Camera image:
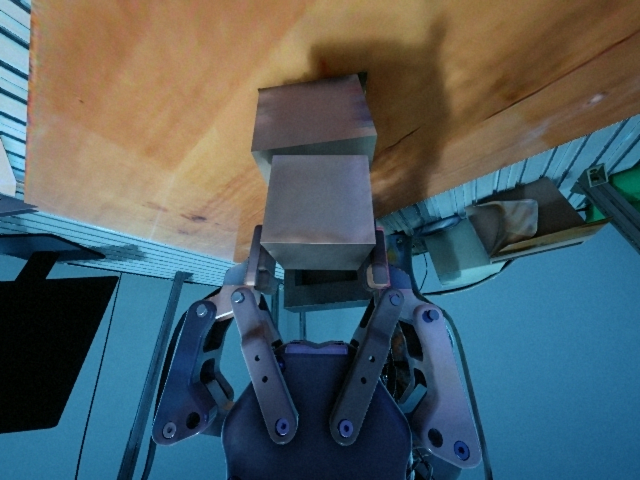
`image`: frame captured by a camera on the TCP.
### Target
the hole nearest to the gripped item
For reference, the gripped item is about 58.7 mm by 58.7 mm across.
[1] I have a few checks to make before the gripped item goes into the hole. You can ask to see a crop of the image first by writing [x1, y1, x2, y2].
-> [240, 160, 400, 320]
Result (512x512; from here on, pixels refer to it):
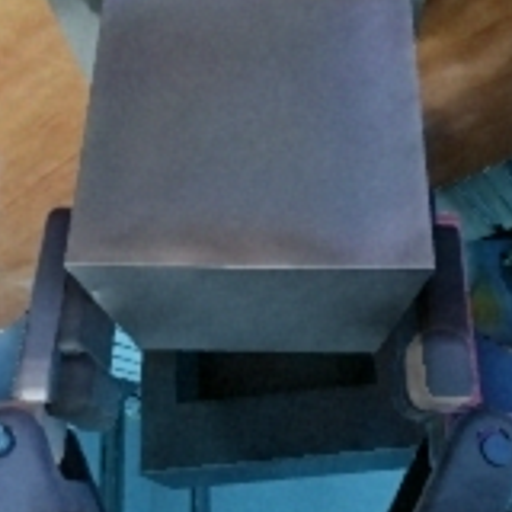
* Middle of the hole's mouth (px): [267, 300]
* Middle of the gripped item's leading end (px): [258, 242]
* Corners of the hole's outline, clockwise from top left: [174, 229], [348, 207], [377, 383], [175, 403]
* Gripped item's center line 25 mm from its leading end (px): [256, 199]
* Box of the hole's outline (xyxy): [174, 207, 377, 403]
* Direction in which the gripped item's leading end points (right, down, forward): [0.02, 0.37, 0.93]

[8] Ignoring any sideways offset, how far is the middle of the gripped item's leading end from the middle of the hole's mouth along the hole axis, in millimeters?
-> Unclear at this size: probably 28 to 49 mm. A closer look would settle it.
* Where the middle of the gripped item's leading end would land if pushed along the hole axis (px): [273, 299]
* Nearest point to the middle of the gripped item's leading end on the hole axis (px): [251, 242]
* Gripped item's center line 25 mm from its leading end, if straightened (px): [245, 191]

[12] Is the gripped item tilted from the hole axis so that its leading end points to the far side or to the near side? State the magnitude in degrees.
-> 6 deg to the far side

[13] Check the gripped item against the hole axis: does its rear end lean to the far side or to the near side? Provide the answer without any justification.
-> Near side

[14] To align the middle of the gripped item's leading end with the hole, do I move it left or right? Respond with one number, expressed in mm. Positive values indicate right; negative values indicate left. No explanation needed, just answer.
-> -2

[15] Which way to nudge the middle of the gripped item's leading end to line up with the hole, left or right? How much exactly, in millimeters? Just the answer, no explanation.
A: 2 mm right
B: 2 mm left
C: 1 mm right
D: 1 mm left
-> B

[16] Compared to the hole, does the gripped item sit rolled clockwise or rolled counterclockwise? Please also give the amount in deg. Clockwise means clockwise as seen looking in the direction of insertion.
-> 6 deg clockwise

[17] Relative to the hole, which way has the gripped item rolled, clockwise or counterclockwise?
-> Clockwise

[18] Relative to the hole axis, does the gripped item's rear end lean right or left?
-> Right

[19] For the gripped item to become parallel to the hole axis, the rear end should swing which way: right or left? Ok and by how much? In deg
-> 4 deg left
